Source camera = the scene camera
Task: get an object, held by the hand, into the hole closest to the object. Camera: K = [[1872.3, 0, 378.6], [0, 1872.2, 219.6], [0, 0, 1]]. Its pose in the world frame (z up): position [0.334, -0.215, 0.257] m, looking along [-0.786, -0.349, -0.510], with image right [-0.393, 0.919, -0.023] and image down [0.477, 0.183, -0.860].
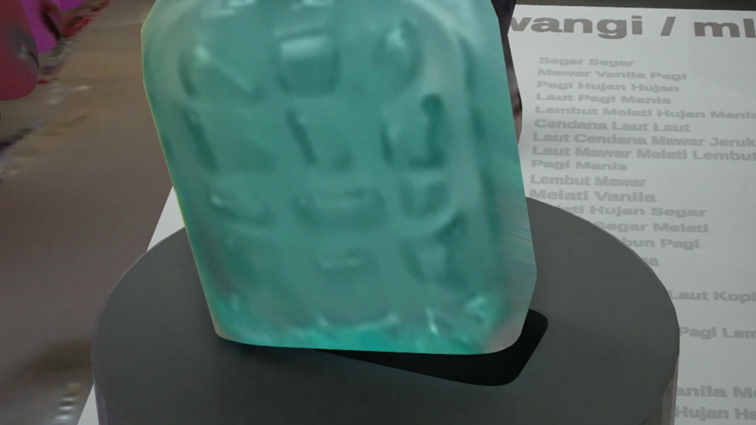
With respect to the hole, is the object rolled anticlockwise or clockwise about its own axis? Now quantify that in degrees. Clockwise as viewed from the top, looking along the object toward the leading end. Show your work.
Across its leading end, its midline runs from (231, 301) to (529, 312)
Matched to the hole, that would run from (239, 288) to (523, 327)
So it's rolled about 8° anticlockwise
Answer: anticlockwise, 8°
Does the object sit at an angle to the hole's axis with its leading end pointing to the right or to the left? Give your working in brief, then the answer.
Leading end at (376, 307)
50 mm back along its center line: (328, 89)
If it were straight, that would be at (370, 70)
The difference has a component of 41.9 px to the left
At about 5.69 px/mm, that's 41.9 / 5.69 = 7.4 mm
Its top leans asin(7.4 / 50) = 9° that way, so its leading end points to the right
Answer: right
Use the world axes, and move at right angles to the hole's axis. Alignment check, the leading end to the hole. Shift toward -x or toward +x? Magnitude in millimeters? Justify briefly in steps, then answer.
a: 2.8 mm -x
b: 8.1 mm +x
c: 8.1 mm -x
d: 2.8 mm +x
Move to the right ≈ 1.4 mm, along [-0.41, 0.91, 0.00]
Move away from the viewer ≈ 2.4 mm, along [-0.91, -0.41, 0.00]
x: 1.4 × -0.41 + 2.4 × -0.91 = -2.8 mm
Answer: a
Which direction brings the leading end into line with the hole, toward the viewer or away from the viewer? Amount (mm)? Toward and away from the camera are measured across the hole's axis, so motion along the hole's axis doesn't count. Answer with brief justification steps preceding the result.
Leading end at (376, 307), hole at (384, 319)
Gap along the axis ≈ 4.5 mm
Pushed straight in, it lands at (377, 326)
Its miss has a component of 7.0 px toward the viewer
Scale that way ≈ 2.9 px/mm
Offset = 7.0 / 2.9 = 2.4 mm
Answer: away, 2.4 mm
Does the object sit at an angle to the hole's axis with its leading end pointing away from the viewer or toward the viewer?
away
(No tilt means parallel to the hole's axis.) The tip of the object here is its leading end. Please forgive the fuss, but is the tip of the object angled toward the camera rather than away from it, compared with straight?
No
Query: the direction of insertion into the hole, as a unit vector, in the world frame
[0.00, 0.00, -1.00]
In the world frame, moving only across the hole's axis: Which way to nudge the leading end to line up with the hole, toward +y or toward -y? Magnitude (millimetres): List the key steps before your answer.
Move to the right ≈ 1.4 mm, along [-0.41, 0.91, 0.00]
Move away from the viewer ≈ 2.4 mm, along [-0.91, -0.41, 0.00]
y: 1.4 × 0.91 + 2.4 × -0.41 = 0.3 mm
Answer: +y, 0.3 mm
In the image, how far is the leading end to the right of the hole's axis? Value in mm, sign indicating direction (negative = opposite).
-1.4
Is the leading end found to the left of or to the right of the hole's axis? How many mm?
left, 1.4 mm
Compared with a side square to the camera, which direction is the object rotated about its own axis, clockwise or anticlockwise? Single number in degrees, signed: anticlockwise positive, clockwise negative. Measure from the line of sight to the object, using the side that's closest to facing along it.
-23
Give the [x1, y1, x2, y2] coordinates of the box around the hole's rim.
[210, 253, 557, 394]
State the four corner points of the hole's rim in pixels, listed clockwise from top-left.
(275, 253), (557, 312), (507, 394), (210, 326)
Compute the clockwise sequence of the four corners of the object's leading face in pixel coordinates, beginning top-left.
(252, 257), (542, 266), (514, 362), (209, 347)
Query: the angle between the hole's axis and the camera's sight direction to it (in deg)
56°
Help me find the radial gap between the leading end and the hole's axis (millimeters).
2.8 mm
